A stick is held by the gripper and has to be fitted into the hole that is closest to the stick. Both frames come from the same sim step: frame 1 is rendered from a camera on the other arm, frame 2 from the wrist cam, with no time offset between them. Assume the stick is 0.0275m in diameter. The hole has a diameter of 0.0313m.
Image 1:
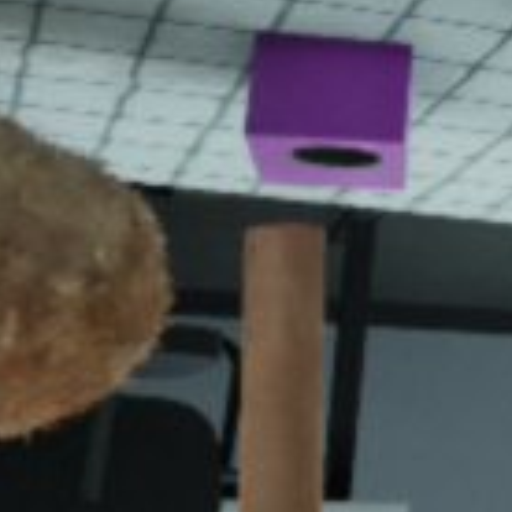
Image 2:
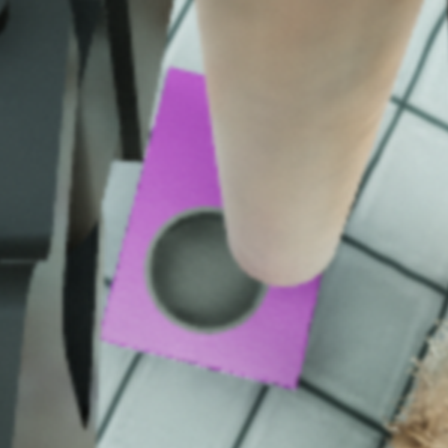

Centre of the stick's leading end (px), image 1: (284, 228)
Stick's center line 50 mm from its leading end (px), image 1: (282, 367)
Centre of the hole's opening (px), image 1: (336, 156)
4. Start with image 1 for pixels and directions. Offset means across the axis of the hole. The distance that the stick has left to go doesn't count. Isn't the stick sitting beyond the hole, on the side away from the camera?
Yes
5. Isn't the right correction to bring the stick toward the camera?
Yes
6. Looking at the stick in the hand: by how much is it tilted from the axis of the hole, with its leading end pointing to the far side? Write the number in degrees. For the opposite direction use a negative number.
-3
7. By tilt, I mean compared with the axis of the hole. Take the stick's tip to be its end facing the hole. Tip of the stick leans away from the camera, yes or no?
No
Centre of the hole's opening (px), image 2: (207, 269)
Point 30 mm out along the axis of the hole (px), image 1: (328, 237)
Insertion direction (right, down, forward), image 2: [0.00, 0.23, 0.97]
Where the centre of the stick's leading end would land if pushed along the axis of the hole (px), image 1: (292, 161)
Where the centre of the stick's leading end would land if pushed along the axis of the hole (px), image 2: (274, 244)
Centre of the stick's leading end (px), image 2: (282, 232)
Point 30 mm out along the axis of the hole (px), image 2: (210, 258)
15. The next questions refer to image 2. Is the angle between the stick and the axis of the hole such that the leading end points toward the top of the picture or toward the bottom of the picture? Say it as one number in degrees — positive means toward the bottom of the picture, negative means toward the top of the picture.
5
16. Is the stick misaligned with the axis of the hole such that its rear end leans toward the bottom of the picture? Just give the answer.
No
